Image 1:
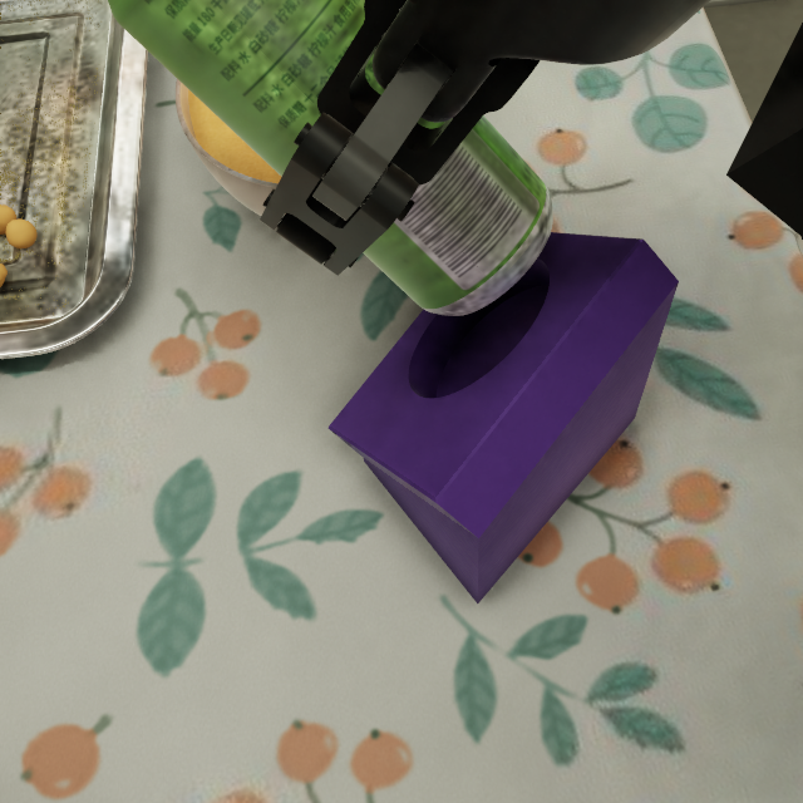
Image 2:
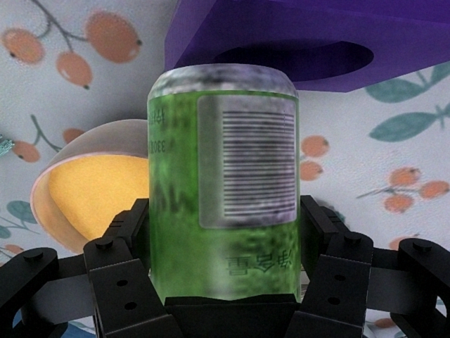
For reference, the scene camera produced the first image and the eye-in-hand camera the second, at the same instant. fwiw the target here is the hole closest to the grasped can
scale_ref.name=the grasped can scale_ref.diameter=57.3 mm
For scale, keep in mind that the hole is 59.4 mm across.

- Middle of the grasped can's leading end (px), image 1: (495, 260)
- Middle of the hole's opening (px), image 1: (475, 325)
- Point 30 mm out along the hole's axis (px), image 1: (414, 264)
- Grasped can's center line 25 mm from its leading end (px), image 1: (446, 210)
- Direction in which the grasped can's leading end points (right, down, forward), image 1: [0.68, 0.59, 0.43]
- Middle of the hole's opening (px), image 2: (289, 65)
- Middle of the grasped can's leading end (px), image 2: (222, 79)
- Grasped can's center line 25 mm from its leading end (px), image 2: (223, 144)
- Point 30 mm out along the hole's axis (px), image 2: (289, 144)
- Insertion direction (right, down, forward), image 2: [-0.01, -1.00, -0.01]
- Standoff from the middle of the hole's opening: 4.6 mm
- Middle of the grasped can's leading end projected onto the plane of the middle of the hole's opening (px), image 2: (222, 67)
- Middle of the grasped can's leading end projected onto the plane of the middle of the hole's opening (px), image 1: (504, 269)

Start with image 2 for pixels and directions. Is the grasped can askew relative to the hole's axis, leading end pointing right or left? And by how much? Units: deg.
0°

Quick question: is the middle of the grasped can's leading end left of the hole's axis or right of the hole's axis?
Left

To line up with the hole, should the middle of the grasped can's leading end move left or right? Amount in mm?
25.1 mm right
